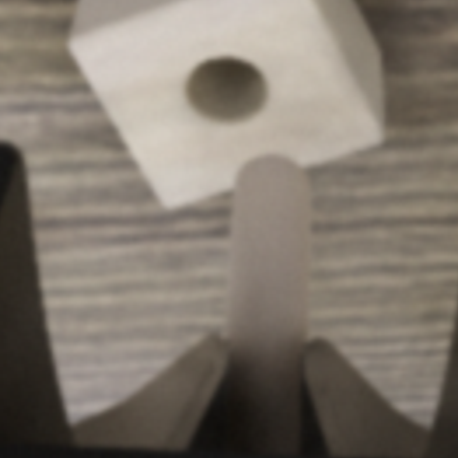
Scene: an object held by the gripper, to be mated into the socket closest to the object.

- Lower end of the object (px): [272, 181]
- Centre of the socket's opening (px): [227, 92]
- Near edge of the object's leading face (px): [274, 152]
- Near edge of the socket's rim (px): [229, 59]
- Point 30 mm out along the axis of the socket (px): [207, 311]
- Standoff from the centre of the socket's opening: 8 mm
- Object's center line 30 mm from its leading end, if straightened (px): [261, 428]
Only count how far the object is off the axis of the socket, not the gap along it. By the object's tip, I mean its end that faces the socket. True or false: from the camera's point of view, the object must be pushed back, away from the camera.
False
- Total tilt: 1 deg
